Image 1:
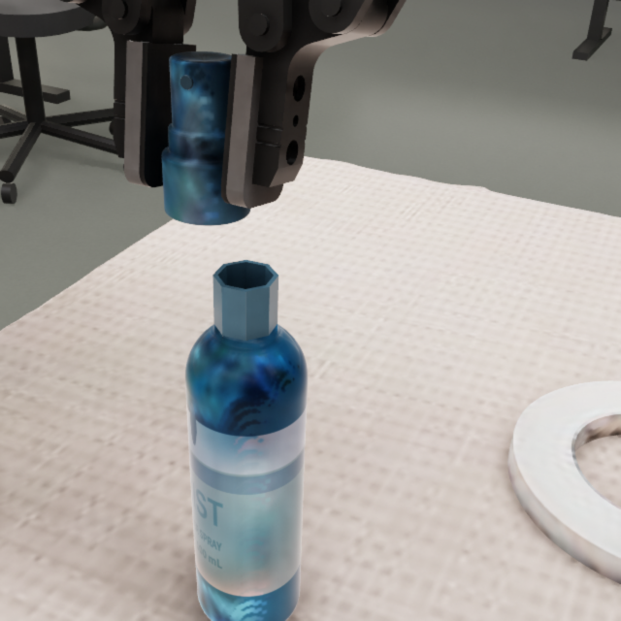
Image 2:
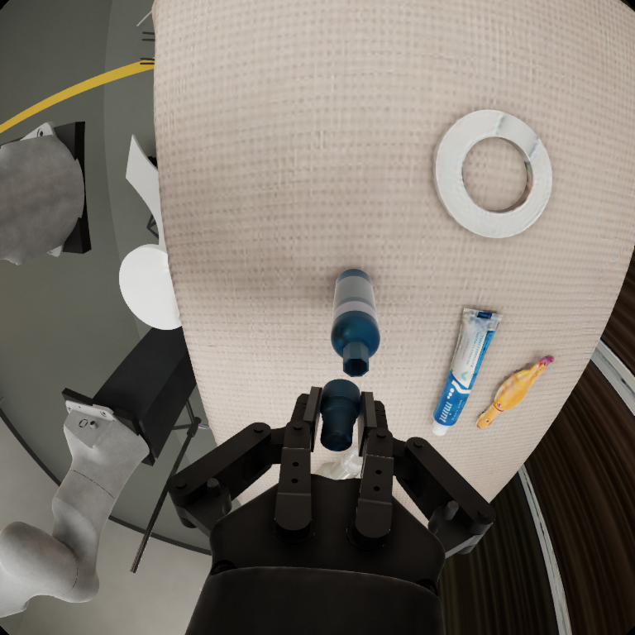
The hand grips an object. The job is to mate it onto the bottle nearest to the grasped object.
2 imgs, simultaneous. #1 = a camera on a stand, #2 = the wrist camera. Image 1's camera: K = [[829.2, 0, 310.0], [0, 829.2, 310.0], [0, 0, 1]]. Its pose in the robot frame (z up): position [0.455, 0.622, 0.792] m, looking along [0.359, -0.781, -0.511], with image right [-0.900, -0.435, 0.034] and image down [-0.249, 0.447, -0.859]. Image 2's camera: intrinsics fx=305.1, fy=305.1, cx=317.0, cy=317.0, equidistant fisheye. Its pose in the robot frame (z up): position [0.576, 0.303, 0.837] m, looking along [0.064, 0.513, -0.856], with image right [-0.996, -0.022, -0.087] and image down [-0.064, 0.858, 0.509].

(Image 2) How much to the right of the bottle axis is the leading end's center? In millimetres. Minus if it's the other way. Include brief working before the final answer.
Leading end at (341, 392), bottle at (355, 367)
Gap along the axis ≈ 20.2 mm
Pushed straight on, it lands at (342, 372)
Its miss has a component of 13.6 px to the left
Scale that way ≈ 1.46 px/mm
Offset = 13.6 / 1.46 = 9.3 mm
Final answer: -9.3
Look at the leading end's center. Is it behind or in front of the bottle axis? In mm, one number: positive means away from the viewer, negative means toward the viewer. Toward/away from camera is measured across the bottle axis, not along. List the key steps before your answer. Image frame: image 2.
Image 2: leading end at (341, 392), bottle at (355, 367)
Image 1: leading end at (207, 211), bottle at (245, 274)
Let g be the gap along the axis, d the offset away from image 2's camera, and s the offset to the right in image 2
s ≈ -9.3 mm
In image 2 it looks 16.3 mm out along the axis: 0.64 g + 0.77 d + 0.03 s = 16.3
In image 1 it looks 17.7 mm out along the axis: 0.88 g - 0.43 d - 0.2 s = 17.7
Solving: g = 20.3 mm, d = 4.7 mm
Final answer: 4.7
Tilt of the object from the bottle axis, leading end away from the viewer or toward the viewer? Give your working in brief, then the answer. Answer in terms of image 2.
Leading end at (341, 392)
30 mm back along its center line: (339, 427)
If it were straight, that would be at (340, 429)
The difference has a component of 1.8 px toward the viewer
At about 1.08 px/mm, that's 1.8 / 1.08 = 1.7 mm
Its back end leans asin(1.7 / 30) = 3° that way, so its leading end points away from the viewer
Final answer: Away
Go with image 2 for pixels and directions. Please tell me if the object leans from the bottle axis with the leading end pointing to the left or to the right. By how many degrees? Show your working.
Leading end at (341, 392)
30 mm back along its center line: (339, 427)
If it were straight, that would be at (340, 429)
The difference has a component of 0.8 px to the left
At about 1.77 px/mm, that's 0.8 / 1.77 = 0.5 mm
Its back end leans asin(0.5 / 30) = 1° that way, so its leading end points to the right
Final answer: 1 degree right
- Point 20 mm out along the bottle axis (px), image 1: (245, 211)
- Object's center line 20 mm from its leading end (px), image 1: (206, 140)
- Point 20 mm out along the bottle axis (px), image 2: (356, 387)
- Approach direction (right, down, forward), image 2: [0.09, -0.51, 0.86]
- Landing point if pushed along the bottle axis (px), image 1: (209, 275)
